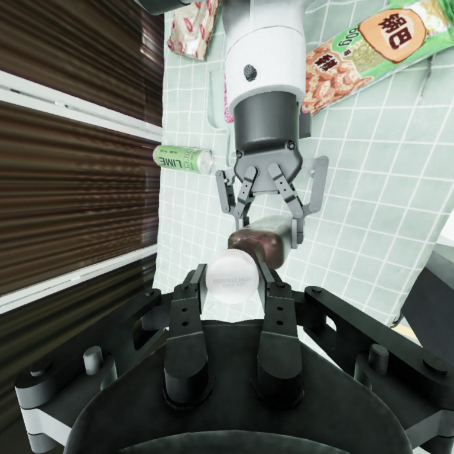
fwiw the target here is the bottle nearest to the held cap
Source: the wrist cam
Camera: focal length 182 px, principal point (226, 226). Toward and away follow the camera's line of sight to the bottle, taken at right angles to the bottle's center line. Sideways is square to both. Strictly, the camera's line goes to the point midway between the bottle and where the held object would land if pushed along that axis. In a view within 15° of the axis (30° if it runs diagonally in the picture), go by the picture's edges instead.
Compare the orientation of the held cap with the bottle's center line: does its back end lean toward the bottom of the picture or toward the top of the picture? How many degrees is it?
down, 21°

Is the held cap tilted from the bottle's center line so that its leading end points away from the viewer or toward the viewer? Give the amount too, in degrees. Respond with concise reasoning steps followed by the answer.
Leading end at (232, 271)
10 mm back along its center line: (232, 278)
If it were straight, that would be at (226, 276)
The difference has a component of 2.8 px toward the viewer
At about 1.01 px/mm, that's 2.8 / 1.01 = 2.8 mm
Its back end leans asin(2.8 / 10) = 16° that way, so its leading end points away from the viewer
So: away, 16°
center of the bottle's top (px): (240, 262)
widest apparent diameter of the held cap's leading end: 50 px
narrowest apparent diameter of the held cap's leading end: 45 px
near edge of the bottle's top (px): (253, 250)
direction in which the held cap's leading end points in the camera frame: [0.02, -0.26, 0.97]
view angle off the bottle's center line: 33°
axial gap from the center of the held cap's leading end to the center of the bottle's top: 15.8 mm
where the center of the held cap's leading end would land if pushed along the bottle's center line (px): (239, 264)
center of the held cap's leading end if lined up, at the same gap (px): (232, 268)
